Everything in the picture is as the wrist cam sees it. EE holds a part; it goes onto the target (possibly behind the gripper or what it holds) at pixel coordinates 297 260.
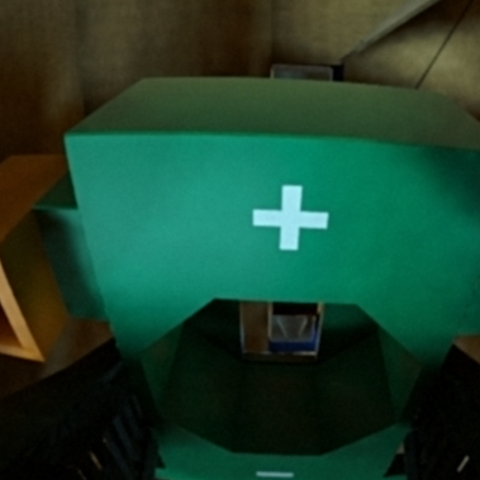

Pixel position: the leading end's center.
[282, 288]

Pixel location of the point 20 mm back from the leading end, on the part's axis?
[280, 350]

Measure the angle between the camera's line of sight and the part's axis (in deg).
41

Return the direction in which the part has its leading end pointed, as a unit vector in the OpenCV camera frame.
[0.01, -0.53, 0.85]

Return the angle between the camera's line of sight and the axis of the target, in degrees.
33

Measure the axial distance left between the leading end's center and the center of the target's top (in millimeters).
17.6

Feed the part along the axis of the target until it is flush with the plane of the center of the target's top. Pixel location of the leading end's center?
[283, 250]

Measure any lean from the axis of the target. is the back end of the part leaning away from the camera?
yes

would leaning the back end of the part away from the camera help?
no

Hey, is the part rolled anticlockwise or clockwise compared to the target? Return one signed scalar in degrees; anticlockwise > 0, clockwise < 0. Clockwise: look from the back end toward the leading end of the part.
-1

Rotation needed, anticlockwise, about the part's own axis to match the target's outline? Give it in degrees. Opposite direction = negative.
1

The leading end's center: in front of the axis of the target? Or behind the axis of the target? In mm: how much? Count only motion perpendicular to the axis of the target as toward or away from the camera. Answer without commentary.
3.4 mm in front

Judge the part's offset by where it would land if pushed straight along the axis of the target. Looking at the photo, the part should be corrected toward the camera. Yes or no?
No

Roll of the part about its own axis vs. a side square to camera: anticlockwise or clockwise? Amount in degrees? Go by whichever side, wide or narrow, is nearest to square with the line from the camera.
1° clockwise

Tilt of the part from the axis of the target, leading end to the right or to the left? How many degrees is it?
1° right

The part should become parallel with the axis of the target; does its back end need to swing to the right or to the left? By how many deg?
1° right
